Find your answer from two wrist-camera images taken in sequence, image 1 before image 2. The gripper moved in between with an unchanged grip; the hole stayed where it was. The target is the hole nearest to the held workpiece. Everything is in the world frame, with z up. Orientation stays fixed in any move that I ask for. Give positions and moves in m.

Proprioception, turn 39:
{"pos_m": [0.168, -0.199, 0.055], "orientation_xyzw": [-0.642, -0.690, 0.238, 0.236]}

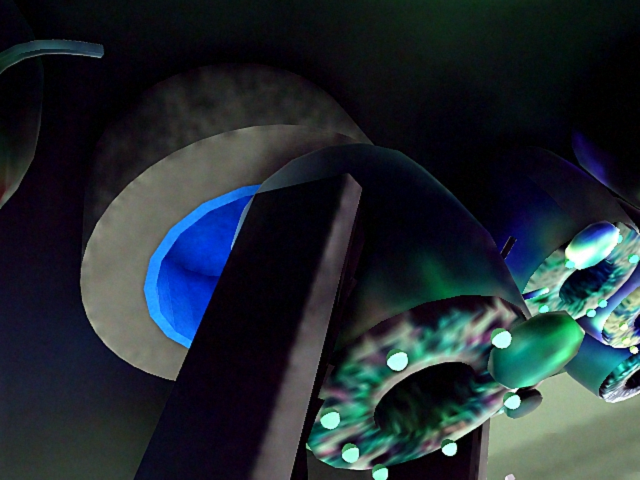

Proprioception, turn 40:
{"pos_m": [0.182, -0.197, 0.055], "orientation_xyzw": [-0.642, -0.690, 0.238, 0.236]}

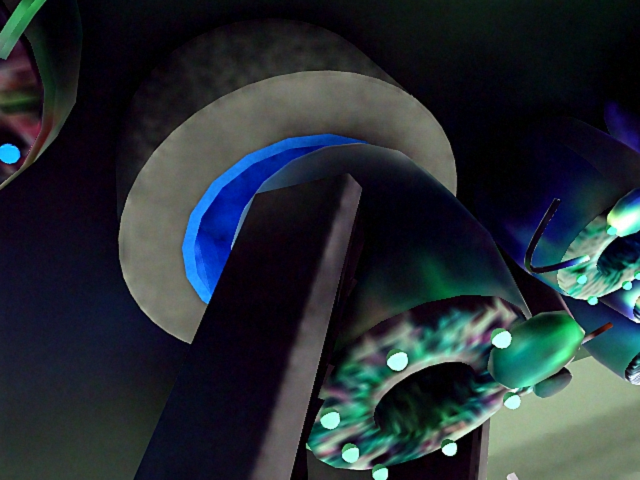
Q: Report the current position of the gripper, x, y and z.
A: [0.182, -0.197, 0.055]
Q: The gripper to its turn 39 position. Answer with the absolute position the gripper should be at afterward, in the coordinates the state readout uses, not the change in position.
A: [0.168, -0.199, 0.055]
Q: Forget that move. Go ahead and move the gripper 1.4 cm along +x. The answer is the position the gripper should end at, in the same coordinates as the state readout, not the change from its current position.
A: [0.196, -0.197, 0.055]
